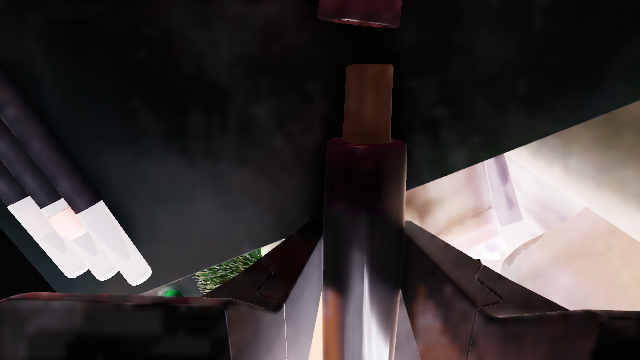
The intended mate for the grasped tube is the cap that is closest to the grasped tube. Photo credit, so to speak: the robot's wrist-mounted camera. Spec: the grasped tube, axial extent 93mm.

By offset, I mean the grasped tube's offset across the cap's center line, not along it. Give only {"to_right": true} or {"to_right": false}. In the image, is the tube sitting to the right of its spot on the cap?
{"to_right": true}
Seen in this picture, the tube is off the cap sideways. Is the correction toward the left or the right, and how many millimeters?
Toward the left, 4.3 mm
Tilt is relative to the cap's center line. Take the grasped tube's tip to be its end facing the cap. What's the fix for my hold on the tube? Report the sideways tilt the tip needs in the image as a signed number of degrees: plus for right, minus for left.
7°
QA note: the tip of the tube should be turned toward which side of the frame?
Right
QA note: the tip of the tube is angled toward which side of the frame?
Left
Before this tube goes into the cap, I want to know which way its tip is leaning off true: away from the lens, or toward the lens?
Away from the lens
